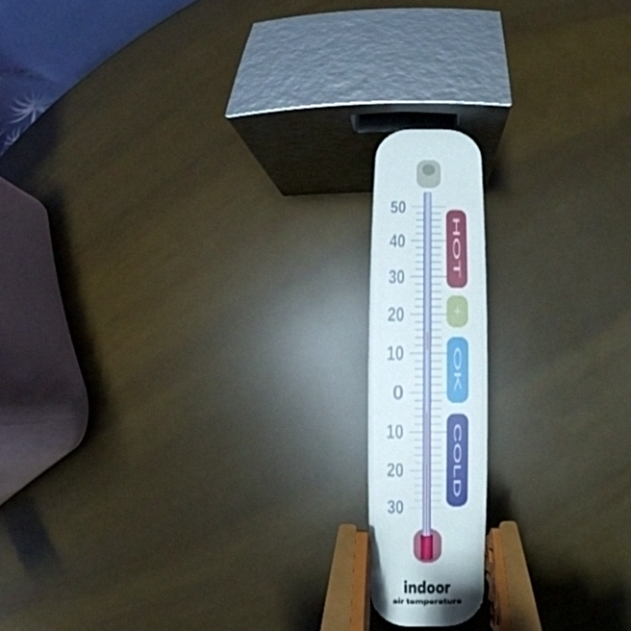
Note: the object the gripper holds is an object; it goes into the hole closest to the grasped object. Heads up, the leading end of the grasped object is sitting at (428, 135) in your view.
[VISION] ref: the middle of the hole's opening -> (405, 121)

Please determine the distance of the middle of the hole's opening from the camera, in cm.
13.2 cm
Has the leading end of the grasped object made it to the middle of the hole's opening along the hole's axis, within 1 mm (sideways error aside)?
no
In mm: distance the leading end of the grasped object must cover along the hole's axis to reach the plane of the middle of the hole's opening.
3 mm
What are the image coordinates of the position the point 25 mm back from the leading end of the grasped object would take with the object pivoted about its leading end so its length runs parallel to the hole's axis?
(427, 208)
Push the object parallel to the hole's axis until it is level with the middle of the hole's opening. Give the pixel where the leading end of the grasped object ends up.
(428, 128)
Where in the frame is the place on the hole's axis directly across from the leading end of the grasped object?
(404, 129)
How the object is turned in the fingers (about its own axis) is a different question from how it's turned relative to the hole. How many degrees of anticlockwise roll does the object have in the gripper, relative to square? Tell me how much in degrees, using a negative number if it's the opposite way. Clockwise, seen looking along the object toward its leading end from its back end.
+1
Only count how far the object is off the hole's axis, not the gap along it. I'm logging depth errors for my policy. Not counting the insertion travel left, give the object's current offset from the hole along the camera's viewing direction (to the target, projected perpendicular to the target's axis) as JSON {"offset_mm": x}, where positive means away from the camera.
{"offset_mm": 4}
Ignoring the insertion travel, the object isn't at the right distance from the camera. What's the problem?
It's too far from the camera.
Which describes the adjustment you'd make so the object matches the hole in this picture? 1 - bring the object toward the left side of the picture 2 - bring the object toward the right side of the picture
1
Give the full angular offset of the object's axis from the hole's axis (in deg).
0
